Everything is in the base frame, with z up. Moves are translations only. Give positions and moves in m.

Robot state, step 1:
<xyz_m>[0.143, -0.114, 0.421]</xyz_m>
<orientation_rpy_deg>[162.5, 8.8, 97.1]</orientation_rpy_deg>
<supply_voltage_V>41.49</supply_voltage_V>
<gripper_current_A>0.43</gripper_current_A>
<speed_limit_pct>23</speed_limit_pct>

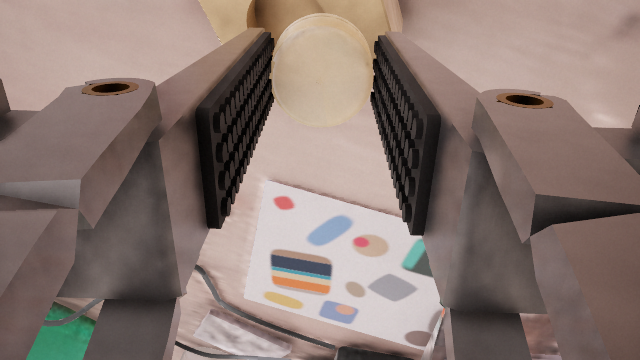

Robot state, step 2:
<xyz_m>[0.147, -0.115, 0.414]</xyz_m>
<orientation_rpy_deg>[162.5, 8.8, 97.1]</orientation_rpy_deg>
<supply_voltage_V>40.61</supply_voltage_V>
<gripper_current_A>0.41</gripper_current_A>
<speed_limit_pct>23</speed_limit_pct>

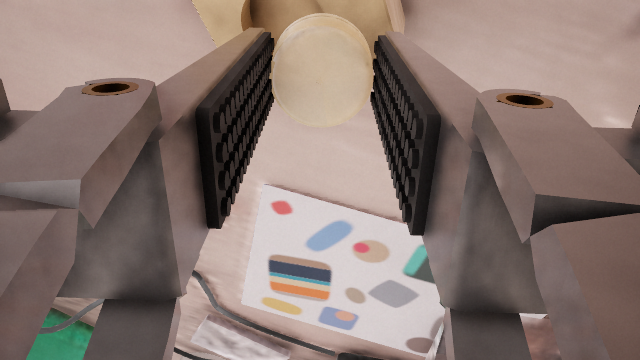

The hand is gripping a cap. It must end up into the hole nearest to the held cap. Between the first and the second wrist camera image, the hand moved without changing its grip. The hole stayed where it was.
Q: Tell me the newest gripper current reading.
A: 0.41 A

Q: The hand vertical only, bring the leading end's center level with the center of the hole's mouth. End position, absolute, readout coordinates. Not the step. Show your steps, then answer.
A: Now at [0.147, -0.115, 0.414]
Move by [0.000, 0.000, -0.022]
x: 0.147 + 0.000 = 0.147
y: -0.115 + 0.000 = -0.115
z: 0.414 - 0.022 = 0.392
Answer: [0.147, -0.115, 0.392]

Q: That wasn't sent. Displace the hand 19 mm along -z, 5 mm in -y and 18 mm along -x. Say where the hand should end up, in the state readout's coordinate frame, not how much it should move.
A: [0.129, -0.120, 0.395]
